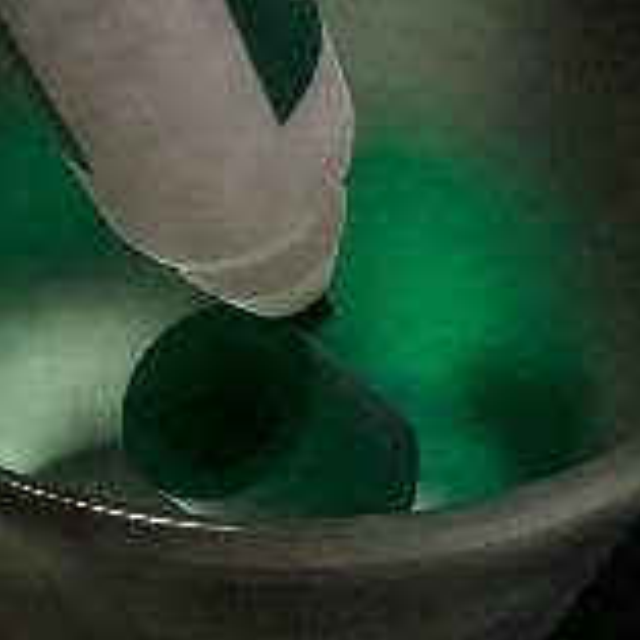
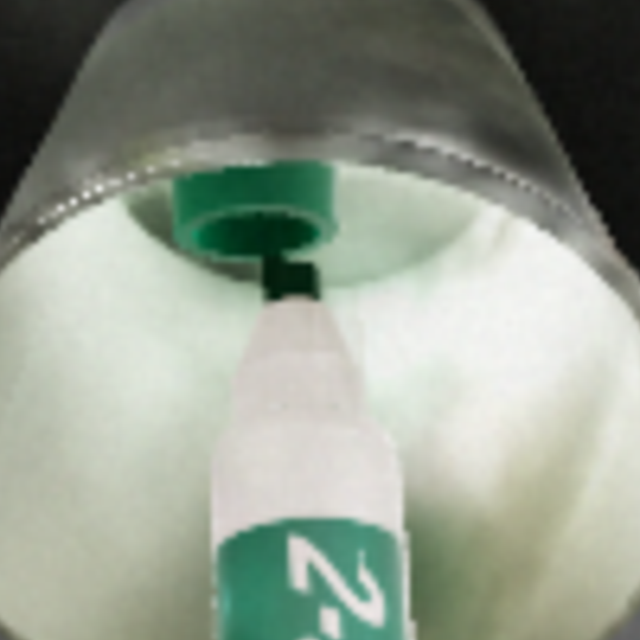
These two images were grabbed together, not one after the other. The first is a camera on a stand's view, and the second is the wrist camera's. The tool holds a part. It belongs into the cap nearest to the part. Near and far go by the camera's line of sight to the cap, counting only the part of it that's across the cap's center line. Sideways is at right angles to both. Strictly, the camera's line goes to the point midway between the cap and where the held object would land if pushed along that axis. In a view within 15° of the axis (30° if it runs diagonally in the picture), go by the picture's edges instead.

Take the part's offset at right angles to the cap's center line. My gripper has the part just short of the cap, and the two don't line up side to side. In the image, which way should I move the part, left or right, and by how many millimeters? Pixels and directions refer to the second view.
Left, 2.5 mm
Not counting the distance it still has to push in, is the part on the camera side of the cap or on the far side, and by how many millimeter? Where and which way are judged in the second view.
On the camera side, 9.6 mm.
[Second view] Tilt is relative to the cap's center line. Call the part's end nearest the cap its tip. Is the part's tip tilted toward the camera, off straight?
No.
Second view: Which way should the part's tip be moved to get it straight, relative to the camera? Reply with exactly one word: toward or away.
toward
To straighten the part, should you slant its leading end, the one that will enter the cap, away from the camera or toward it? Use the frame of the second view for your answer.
toward
